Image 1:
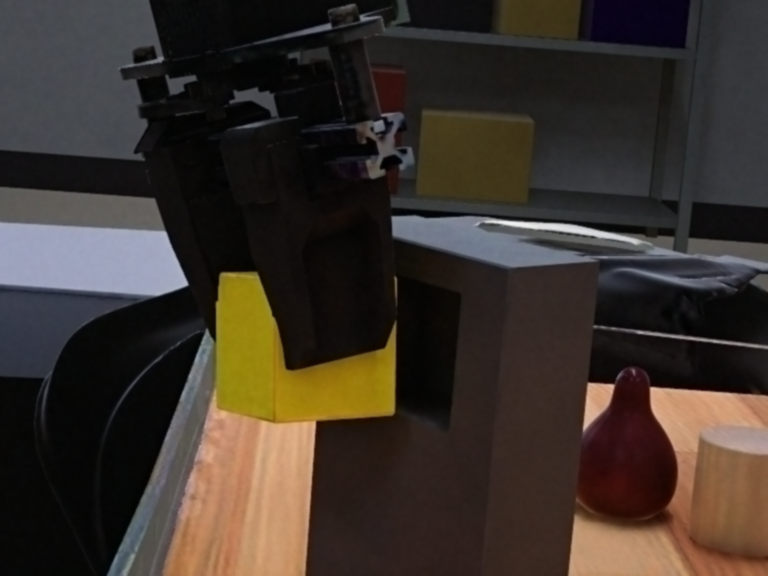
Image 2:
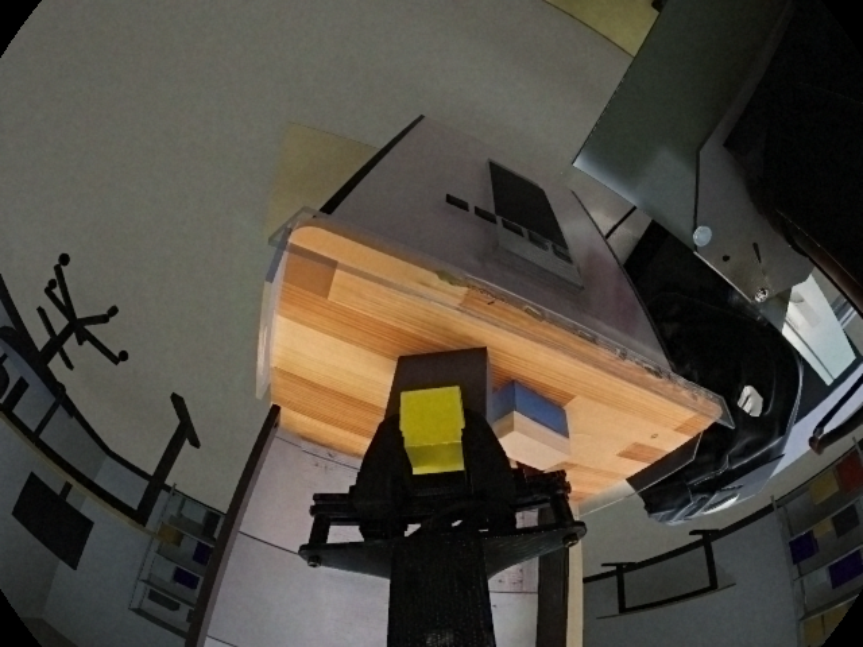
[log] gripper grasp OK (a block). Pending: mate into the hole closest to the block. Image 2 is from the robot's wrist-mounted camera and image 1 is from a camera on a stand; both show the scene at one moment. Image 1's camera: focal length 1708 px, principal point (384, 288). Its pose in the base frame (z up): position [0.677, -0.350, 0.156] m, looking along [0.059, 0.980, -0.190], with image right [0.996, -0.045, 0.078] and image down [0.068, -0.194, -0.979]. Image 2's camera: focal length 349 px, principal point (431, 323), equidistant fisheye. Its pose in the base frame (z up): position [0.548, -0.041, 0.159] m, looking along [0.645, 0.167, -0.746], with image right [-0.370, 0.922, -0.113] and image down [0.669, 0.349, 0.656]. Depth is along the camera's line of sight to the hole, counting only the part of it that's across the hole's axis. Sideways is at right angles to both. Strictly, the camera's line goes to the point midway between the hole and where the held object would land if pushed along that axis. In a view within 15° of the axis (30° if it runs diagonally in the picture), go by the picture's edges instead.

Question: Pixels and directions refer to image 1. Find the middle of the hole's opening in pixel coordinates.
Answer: (411, 348)

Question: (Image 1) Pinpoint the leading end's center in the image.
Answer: (363, 340)

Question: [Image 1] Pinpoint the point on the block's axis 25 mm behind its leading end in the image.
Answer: (261, 345)

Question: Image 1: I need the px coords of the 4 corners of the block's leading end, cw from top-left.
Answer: (331, 270), (398, 275), (396, 416), (330, 401)

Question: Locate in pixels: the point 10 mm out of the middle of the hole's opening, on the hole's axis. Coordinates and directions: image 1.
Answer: (375, 352)

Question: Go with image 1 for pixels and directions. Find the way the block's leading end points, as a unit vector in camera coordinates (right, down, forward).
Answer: [0.85, -0.02, 0.52]

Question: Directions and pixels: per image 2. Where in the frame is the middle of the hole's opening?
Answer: (424, 451)

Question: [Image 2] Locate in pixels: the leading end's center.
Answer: (438, 446)

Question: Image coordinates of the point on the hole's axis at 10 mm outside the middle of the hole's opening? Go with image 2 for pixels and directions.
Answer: (419, 442)

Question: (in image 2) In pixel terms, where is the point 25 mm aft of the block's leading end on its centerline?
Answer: (432, 419)

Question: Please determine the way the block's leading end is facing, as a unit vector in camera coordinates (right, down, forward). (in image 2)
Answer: [0.12, 0.74, 0.66]

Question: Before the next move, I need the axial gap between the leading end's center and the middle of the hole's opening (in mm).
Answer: 6.0 mm

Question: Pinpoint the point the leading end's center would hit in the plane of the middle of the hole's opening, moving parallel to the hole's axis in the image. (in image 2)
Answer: (441, 451)

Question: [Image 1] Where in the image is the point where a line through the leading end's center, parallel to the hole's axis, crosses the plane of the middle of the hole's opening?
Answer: (384, 338)

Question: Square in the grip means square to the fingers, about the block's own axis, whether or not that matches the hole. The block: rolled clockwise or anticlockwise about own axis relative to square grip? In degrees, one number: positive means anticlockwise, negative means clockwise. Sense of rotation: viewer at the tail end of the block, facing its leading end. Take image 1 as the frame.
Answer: -1

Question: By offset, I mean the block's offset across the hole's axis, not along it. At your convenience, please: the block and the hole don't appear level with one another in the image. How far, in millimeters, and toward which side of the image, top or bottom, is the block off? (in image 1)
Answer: Toward the top, 2.9 mm

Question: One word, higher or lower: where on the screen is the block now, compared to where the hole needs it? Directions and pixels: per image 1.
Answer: higher

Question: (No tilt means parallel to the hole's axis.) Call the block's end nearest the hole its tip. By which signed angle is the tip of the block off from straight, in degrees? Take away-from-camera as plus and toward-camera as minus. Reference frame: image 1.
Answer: -8°

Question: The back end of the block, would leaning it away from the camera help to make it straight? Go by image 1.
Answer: No

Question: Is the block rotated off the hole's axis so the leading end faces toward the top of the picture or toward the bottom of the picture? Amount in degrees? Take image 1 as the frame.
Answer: Down, 3 degrees

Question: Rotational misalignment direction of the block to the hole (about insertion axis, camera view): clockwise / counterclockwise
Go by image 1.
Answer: counterclockwise

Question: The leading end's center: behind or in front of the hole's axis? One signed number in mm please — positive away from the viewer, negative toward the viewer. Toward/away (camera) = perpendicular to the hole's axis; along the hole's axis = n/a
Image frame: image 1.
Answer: 8.6
